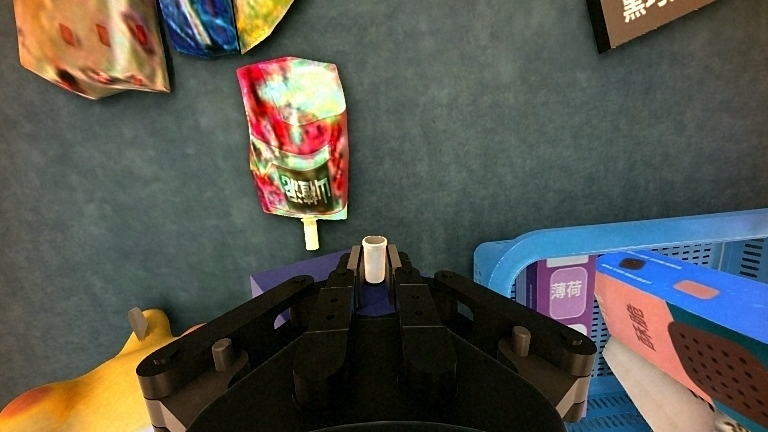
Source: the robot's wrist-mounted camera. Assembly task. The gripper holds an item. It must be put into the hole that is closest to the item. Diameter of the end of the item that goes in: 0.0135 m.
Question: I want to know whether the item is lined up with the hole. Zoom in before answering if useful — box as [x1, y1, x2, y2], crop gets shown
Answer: [320, 200, 420, 300]
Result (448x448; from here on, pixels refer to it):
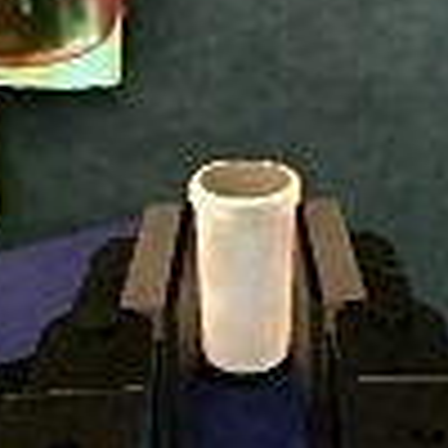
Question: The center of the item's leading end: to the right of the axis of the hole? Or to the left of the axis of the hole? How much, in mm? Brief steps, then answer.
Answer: Leading end at (245, 350), hole at (243, 363)
Gap along the axis ≈ 4.7 mm
Pushed straight in, it lands at (246, 380)
Its miss has a component of 3.2 px right
Scale that way ≈ 6.63 px/mm
Offset = 3.2 / 6.63 = 0.5 mm
Final answer: Right, 0.5 mm
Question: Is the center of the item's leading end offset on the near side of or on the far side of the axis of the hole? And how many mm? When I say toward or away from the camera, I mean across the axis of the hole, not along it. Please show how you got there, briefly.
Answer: Leading end at (245, 350), hole at (243, 363)
Gap along the axis ≈ 4.7 mm
Pushed straight in, it lands at (246, 380)
Its miss has a component of 16.4 px to the near side
Scale that way ≈ 3.06 px/mm
Offset = 16.4 / 3.06 = 5.4 mm
Final answer: Near side, 5.4 mm
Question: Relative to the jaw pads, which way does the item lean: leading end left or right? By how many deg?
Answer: Left, 1°
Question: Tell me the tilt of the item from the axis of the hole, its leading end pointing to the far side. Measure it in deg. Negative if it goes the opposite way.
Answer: 8
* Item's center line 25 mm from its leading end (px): (245, 196)
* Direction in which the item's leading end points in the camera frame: [-0.01, 0.95, 0.32]
